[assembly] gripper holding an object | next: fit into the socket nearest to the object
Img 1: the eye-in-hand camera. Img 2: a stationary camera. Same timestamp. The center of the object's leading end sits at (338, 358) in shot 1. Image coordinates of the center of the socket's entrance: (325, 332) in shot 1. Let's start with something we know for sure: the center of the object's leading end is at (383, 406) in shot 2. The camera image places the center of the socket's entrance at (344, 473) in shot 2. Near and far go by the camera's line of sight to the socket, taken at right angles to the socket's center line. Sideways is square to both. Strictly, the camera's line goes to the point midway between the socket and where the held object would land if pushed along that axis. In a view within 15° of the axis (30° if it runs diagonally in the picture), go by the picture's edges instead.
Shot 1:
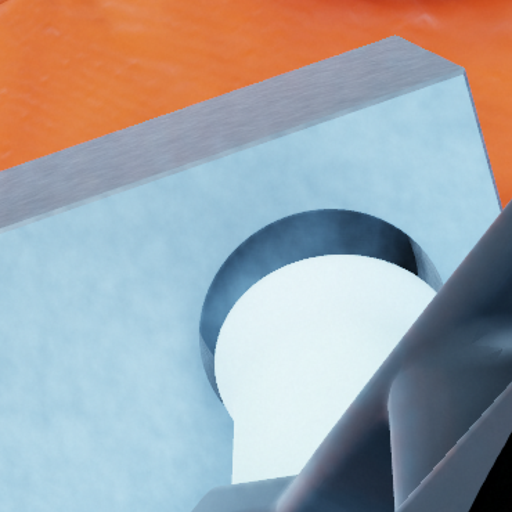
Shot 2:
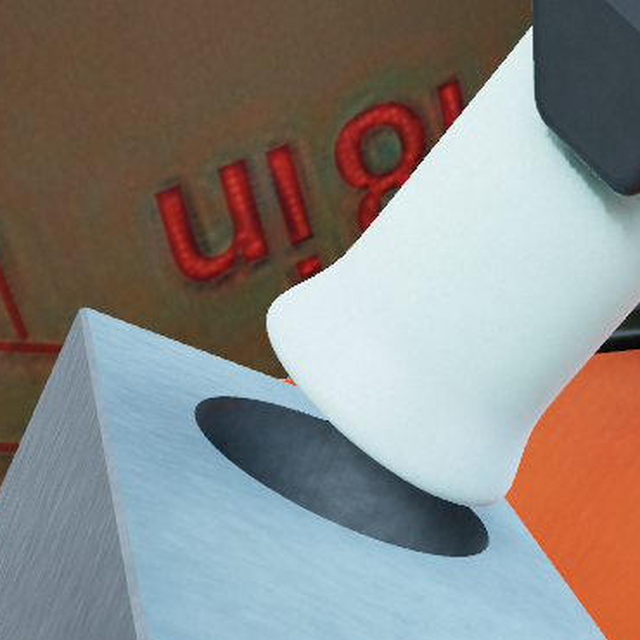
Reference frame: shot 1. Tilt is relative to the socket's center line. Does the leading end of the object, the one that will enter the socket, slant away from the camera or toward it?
toward
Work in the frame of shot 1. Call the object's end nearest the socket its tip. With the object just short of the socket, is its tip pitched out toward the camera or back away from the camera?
Out toward the camera
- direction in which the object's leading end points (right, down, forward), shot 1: [0.00, -0.52, 0.86]
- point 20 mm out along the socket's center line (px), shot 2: (431, 292)
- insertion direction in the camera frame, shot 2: [-0.44, 0.88, 0.17]
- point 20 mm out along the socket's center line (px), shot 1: (353, 392)
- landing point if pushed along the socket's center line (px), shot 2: (350, 475)
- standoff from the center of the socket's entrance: 7.8 mm
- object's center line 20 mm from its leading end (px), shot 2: (513, 253)
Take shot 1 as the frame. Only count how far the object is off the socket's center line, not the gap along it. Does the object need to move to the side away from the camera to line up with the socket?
No
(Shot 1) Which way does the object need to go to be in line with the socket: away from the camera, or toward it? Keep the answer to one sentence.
It needs to go toward the camera.
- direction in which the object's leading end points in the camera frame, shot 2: [-0.63, 0.73, 0.25]
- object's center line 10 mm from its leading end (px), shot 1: (342, 408)
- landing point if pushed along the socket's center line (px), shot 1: (327, 337)
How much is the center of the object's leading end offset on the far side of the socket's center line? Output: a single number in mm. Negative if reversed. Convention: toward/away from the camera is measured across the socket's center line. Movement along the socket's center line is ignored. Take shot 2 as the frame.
0.3
